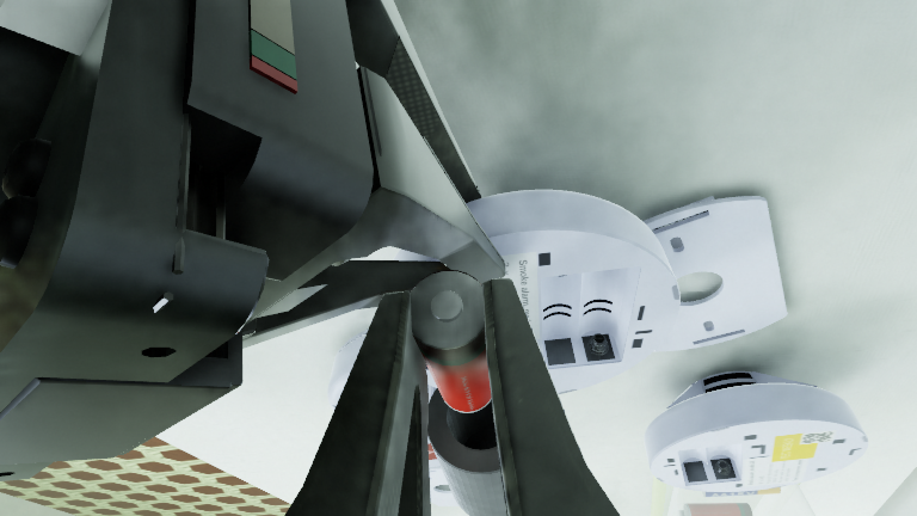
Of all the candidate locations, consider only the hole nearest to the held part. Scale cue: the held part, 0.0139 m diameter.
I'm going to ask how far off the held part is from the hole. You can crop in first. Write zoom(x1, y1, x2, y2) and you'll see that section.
zoom(350, 160, 690, 500)
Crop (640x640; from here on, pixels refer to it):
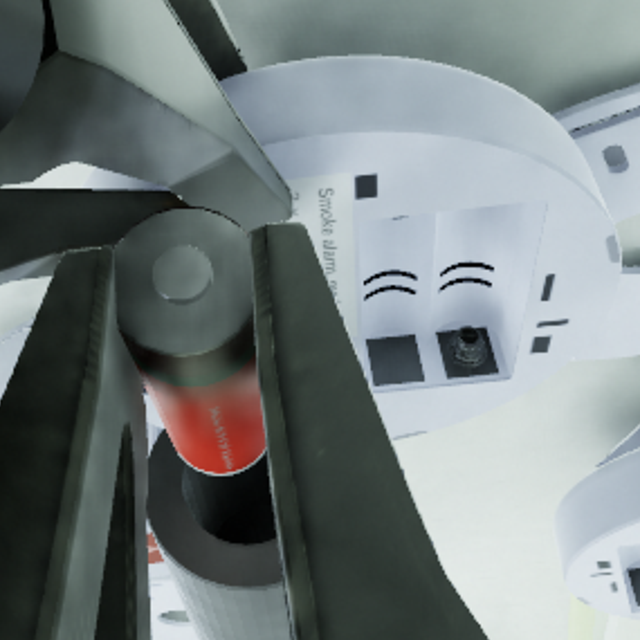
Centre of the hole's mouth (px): (247, 478)
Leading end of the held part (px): (221, 422)
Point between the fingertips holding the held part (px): (188, 265)
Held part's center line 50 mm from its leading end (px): (181, 272)
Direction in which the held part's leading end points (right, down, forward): [0.08, 0.48, 0.87]
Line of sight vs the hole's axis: 25 deg
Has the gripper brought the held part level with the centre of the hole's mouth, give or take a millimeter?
No
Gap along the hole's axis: 8.4 mm
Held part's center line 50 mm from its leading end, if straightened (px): (160, 164)
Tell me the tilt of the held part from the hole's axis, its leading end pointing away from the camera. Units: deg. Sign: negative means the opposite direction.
14
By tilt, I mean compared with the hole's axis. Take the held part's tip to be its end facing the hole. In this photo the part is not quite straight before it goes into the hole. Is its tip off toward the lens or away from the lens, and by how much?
Away from the lens, 14°
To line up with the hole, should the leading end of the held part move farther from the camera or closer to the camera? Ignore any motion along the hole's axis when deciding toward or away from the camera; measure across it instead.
Closer
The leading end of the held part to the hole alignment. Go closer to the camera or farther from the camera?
Closer
